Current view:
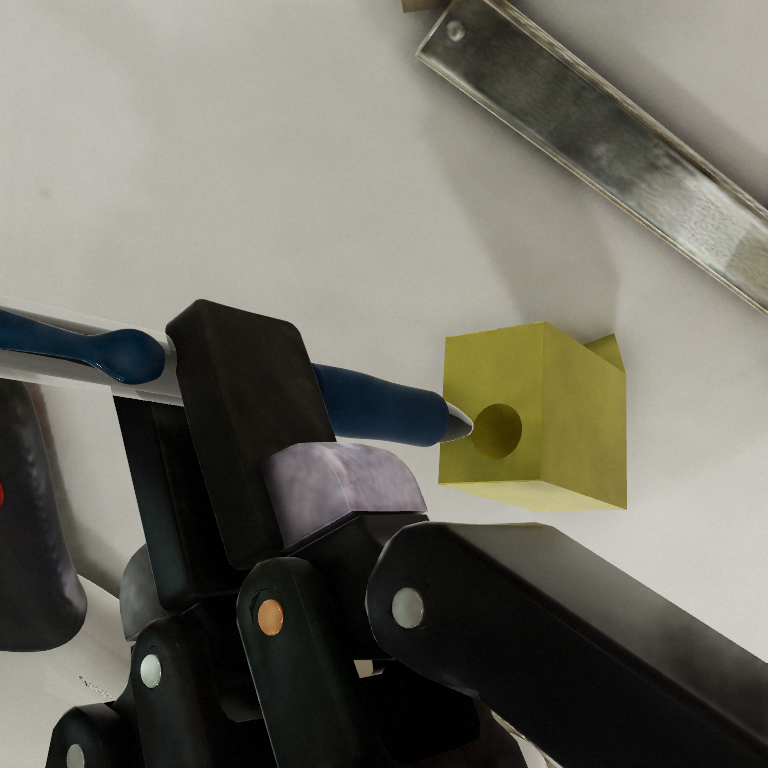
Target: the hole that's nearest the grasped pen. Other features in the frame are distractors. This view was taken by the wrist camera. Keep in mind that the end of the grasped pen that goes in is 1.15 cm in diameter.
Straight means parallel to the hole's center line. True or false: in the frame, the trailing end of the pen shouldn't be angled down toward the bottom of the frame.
True
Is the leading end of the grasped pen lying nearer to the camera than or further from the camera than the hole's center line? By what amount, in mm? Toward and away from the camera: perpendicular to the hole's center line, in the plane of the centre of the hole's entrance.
further, 7.0 mm
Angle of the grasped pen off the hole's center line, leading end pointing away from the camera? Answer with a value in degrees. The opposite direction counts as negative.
3
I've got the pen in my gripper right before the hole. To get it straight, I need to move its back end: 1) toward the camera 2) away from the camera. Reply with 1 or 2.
2
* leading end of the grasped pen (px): (465, 426)
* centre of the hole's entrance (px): (496, 431)
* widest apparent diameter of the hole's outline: 57 px
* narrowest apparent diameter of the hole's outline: 49 px
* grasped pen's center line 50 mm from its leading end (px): (313, 396)
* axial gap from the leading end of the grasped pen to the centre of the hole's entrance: 0.9 mm
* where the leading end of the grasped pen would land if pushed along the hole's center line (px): (468, 427)
